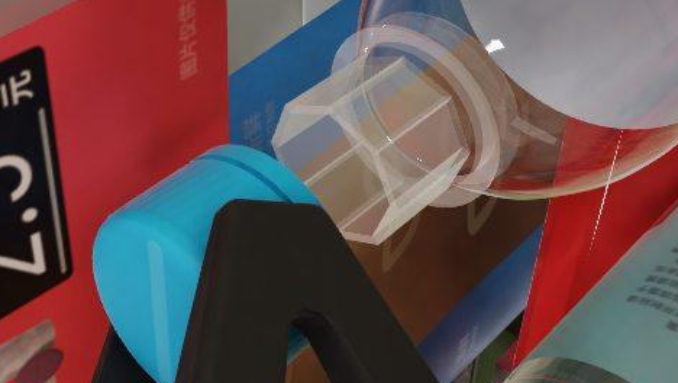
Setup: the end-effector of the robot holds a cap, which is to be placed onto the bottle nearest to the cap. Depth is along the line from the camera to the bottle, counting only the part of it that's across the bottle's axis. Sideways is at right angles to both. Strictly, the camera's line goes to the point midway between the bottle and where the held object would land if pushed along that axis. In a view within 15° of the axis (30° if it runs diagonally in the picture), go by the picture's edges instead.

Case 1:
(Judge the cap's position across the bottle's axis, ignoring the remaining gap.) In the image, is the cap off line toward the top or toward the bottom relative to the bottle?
Toward the bottom

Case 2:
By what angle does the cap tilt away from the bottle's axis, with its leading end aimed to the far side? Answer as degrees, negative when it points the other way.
6

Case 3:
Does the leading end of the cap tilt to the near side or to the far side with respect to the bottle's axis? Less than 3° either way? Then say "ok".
Far side

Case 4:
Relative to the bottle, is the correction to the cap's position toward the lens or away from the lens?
Toward the lens

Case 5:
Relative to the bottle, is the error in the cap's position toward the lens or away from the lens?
Away from the lens

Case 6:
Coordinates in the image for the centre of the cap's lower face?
(263, 239)

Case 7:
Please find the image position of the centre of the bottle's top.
(331, 174)

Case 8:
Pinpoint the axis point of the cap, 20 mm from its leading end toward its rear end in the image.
(163, 315)

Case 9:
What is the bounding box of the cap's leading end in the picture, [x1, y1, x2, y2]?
[188, 144, 349, 332]

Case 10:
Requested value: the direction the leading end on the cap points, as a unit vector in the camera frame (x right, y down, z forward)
[0.71, -0.36, 0.61]

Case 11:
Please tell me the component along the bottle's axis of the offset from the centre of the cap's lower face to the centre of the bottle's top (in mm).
14.5 mm

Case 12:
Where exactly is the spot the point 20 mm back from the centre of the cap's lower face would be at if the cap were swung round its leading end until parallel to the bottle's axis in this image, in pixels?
(156, 318)

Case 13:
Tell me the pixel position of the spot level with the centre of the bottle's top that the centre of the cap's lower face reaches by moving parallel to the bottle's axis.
(331, 189)

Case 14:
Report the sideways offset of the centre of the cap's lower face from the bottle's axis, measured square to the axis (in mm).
3.1 mm
